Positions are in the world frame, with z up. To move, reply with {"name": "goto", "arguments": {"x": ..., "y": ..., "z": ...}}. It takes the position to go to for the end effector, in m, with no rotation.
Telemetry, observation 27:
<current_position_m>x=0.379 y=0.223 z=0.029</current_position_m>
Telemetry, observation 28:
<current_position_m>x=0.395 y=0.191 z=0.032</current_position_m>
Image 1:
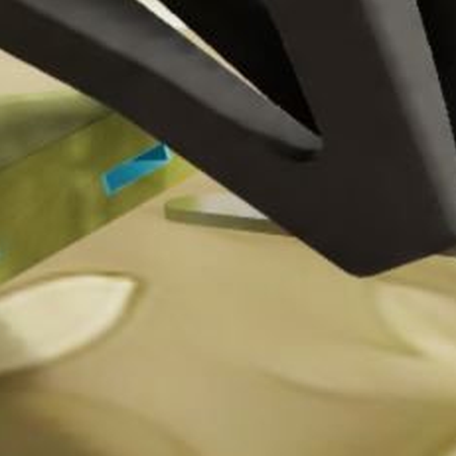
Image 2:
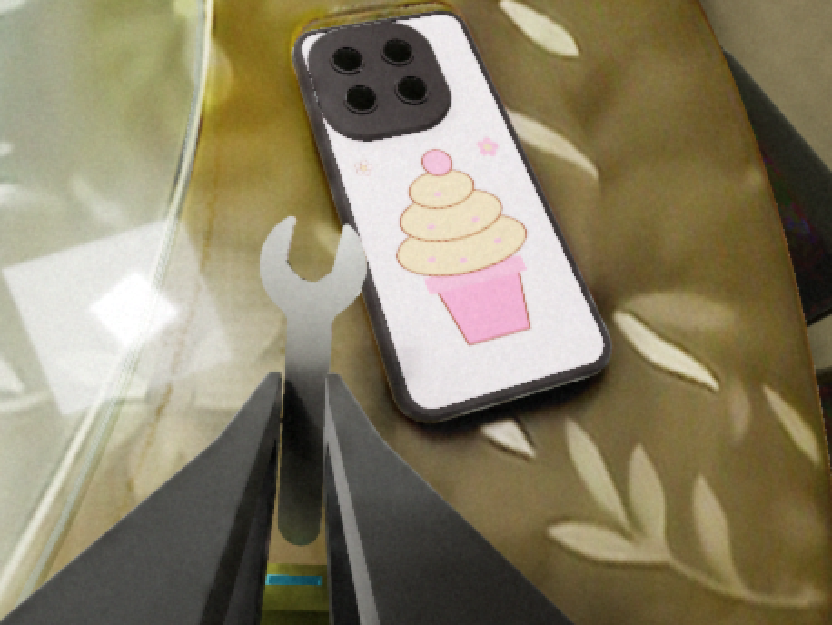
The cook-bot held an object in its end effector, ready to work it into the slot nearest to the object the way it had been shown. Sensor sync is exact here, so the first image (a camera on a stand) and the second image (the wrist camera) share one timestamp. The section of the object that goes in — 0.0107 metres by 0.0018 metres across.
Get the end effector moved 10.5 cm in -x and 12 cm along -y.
{"name": "goto", "arguments": {"x": 0.290, "y": 0.071, "z": 0.032}}

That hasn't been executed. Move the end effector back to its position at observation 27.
{"name": "goto", "arguments": {"x": 0.379, "y": 0.223, "z": 0.029}}
